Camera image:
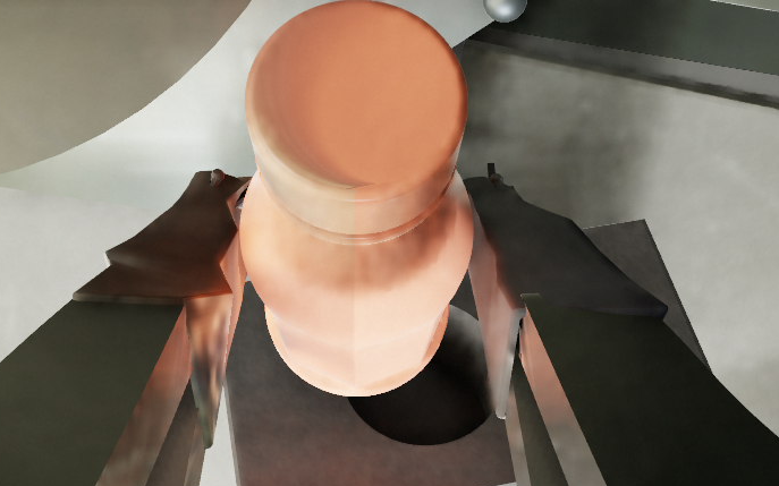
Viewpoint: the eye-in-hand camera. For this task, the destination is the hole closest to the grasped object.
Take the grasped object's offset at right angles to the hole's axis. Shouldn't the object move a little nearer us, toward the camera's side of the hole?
No

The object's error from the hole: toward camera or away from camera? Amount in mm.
Toward camera, 2 mm.

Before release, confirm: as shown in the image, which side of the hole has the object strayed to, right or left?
Left

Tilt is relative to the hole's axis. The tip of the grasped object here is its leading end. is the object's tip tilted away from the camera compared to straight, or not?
yes
